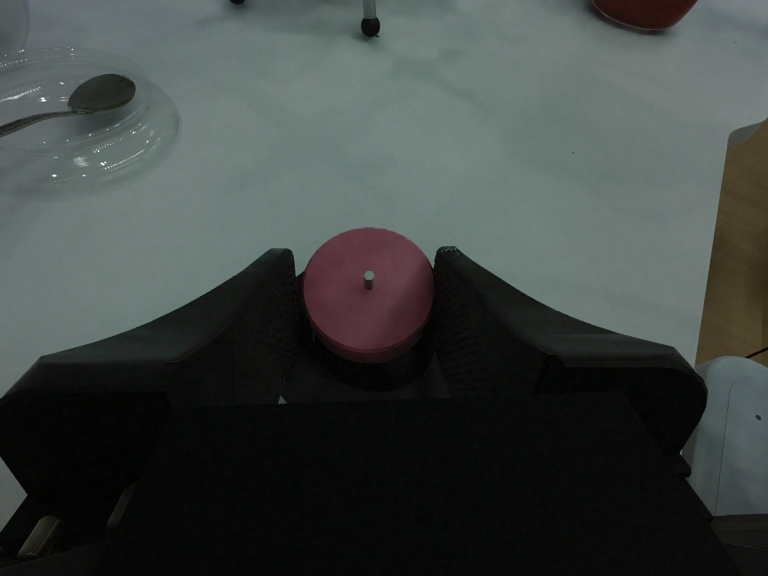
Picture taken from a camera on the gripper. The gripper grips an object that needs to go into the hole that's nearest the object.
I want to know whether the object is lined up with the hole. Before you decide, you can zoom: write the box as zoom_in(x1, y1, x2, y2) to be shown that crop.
zoom_in(200, 180, 460, 440)
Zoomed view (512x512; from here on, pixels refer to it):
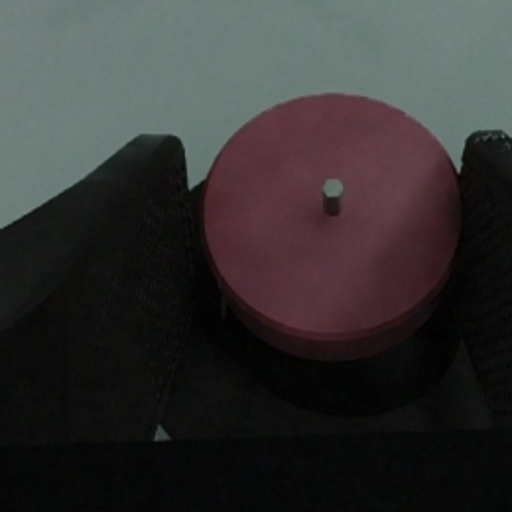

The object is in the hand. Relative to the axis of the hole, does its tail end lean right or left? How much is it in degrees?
4° left

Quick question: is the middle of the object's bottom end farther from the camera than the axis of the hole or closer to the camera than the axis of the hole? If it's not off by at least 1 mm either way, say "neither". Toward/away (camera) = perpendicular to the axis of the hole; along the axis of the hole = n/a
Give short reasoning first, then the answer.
Bottom at (334, 242), hole at (344, 302)
Gap along the axis ≈ 8.9 mm
Pushed straight in, it lands at (327, 274)
Its miss has a component of 23.9 px farther from the camera
Scale that way ≈ 5.45 px/mm
Offset = 23.9 / 5.45 = 4.4 mm
So: farther

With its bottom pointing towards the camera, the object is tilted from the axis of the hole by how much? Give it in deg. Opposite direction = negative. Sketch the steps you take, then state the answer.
If it were straight, the object would be seen about 36° from end-on
It's seen about 20° from end-on
Its tail end leans 36 - 20 = 16° closer to the camera, so its bottom points farther from the camera
So: -16

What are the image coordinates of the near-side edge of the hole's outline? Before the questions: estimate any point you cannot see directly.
(322, 414)

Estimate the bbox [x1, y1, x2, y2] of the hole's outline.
[222, 206, 463, 417]

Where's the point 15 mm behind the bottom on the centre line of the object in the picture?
(333, 202)

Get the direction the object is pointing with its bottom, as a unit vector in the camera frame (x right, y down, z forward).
[-0.02, 0.38, 0.93]

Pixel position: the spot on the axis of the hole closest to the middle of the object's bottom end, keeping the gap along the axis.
(352, 271)
